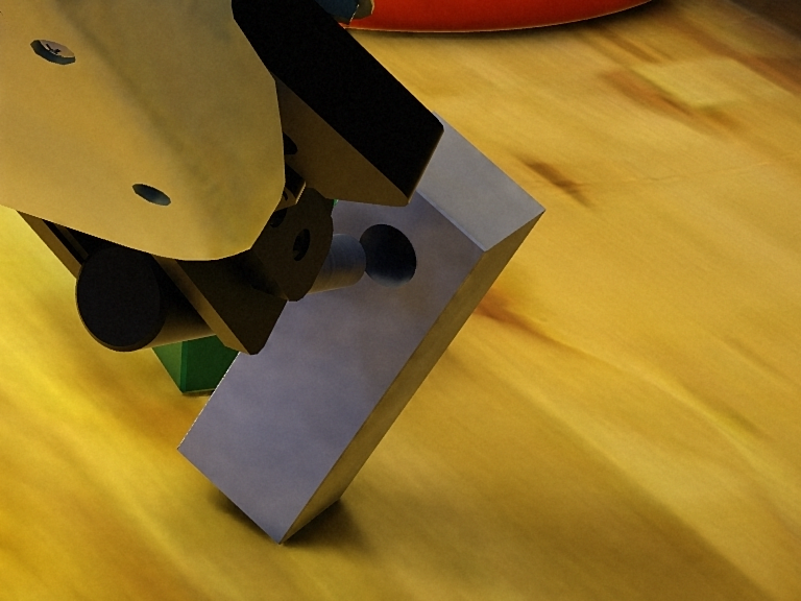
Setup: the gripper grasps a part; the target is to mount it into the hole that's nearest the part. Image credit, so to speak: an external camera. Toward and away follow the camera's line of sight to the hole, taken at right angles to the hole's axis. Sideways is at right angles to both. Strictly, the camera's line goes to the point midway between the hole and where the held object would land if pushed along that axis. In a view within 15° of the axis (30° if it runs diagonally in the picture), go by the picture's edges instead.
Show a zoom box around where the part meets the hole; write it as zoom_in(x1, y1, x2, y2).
zoom_in(280, 170, 440, 330)
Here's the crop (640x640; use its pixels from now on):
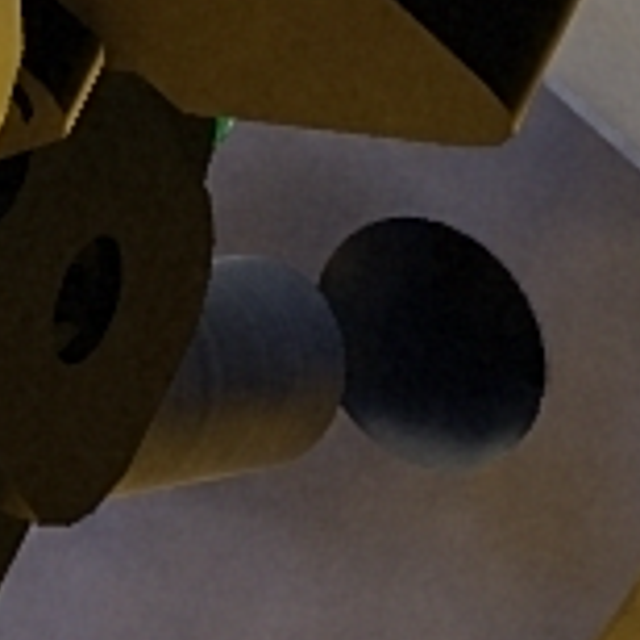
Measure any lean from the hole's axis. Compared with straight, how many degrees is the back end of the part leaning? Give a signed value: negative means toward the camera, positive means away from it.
-11°
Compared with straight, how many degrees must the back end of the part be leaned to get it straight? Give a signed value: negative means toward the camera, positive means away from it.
+11°
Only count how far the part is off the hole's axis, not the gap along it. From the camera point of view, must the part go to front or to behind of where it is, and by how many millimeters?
To front, 1 mm
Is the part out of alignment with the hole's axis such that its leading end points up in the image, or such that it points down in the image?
Down
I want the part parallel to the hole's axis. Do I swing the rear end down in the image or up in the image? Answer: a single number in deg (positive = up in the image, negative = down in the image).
-11
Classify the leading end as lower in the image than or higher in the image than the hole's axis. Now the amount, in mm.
4 mm higher
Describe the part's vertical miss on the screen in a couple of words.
Too far up
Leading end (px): (266, 360)
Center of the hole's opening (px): (428, 344)
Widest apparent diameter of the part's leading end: 216 px
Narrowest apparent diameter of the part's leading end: 186 px
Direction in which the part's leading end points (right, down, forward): [0.46, -0.09, 0.88]
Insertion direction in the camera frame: [0.50, -0.35, 0.79]
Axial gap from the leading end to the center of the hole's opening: 10 mm
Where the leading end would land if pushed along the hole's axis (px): (374, 290)
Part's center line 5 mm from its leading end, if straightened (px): (211, 396)
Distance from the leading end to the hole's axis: 4 mm
